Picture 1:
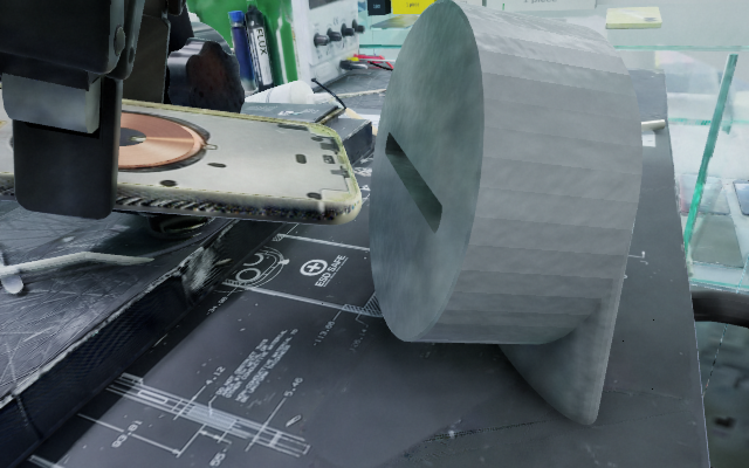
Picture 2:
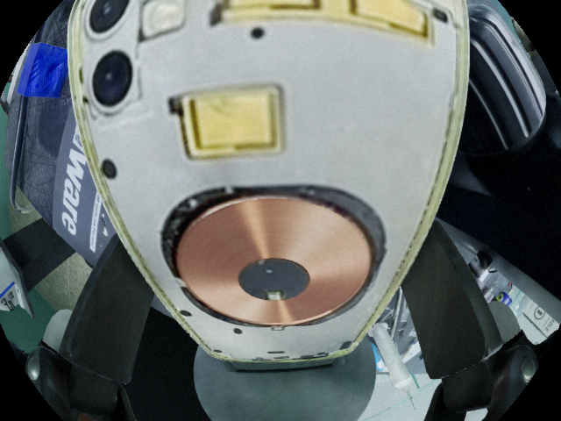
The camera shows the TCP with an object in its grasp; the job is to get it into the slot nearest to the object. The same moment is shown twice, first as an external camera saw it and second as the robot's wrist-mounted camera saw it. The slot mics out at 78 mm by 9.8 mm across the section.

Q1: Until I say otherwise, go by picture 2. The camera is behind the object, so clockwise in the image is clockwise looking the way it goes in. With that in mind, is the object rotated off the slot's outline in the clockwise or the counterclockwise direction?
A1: It's rotated off in the clockwise direction.

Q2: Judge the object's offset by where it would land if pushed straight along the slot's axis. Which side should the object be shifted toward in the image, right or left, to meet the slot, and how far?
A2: Right, 2 mm

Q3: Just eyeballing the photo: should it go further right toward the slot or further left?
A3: It should go further right.
